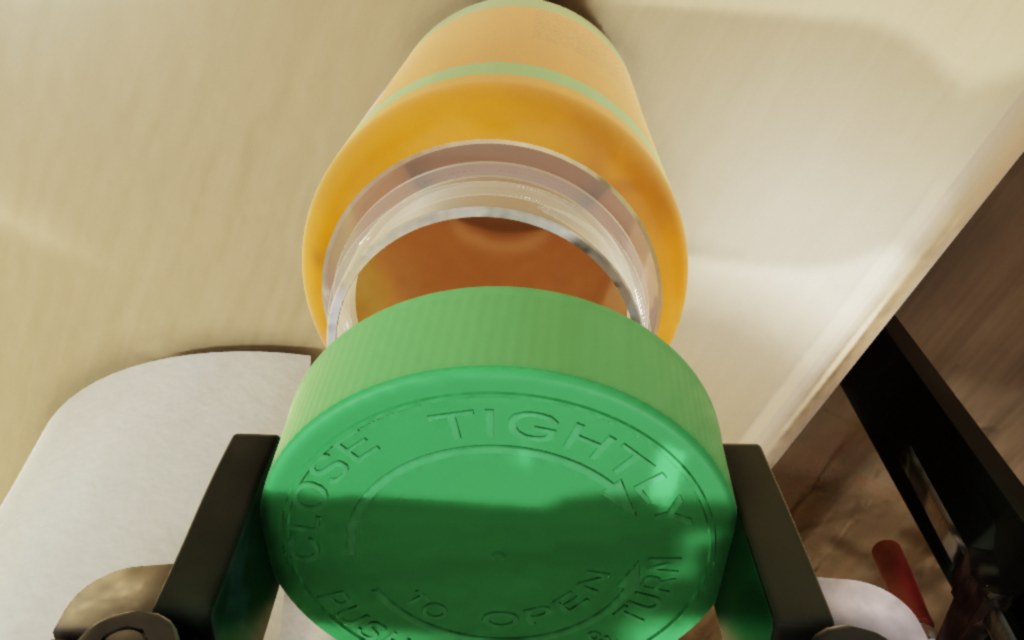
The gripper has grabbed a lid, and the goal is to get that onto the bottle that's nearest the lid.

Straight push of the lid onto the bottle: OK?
No. Tilt the lid's rear end 8° closer to the camera, pivoting on its leading end. Shift the lid 5.1 mm left and 2.4 mm closer to the camera. Then slide it straight on.
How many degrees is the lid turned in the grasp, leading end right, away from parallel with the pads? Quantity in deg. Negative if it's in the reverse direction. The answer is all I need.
1
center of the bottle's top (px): [485, 357]
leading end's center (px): [502, 466]
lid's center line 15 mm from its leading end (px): [498, 538]
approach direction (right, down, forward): [0.04, -0.47, 0.88]
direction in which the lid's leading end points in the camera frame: [0.03, -0.58, 0.81]
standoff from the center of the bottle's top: 30.0 mm
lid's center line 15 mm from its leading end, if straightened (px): [497, 528]
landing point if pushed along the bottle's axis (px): [510, 370]
